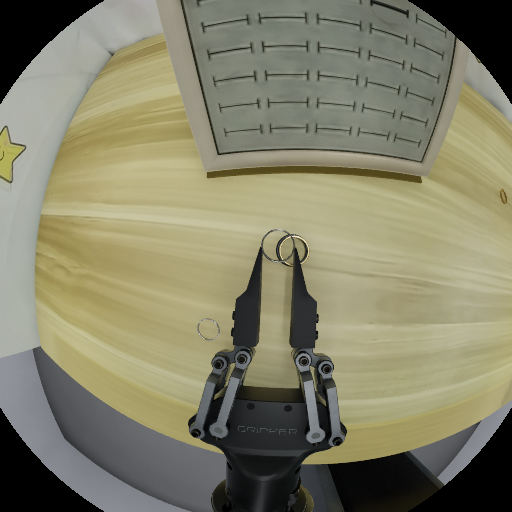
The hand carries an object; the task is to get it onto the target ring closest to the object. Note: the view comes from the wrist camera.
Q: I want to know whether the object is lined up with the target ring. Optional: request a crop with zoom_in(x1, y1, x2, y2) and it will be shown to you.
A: zoom_in(210, 190, 320, 300)
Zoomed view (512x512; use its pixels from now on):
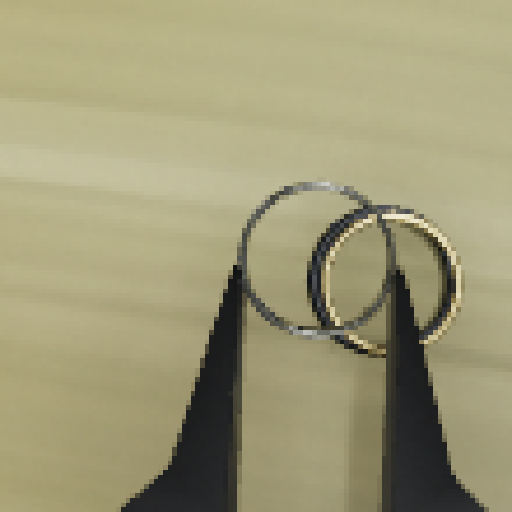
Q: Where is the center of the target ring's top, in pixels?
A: [393, 283]
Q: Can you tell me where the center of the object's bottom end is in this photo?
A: [317, 258]
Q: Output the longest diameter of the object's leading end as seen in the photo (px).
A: 156 px
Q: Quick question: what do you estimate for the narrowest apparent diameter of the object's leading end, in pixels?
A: 153 px
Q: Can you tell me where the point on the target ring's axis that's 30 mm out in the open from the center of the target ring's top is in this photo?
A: [417, 271]
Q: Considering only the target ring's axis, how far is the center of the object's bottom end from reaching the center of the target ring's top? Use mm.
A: Unclear from nearly end-on: roughly 12 to 27 mm. A look from the side would settle it.
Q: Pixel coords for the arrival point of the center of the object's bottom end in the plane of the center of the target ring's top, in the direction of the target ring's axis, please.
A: [315, 265]
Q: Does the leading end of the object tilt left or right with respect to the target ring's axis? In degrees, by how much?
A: Can't tell exactly from this view: somewhere between 25° left and 41° right. I'd look again from closer, or from another side.
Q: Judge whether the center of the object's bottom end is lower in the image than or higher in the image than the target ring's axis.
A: higher
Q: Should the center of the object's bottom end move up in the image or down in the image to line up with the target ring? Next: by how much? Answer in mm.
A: down, 2.7 mm
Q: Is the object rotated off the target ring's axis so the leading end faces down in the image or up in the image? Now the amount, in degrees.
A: Can't tell exactly from this view: probably between 47° up and 19° down. A closer look or another angle would help.
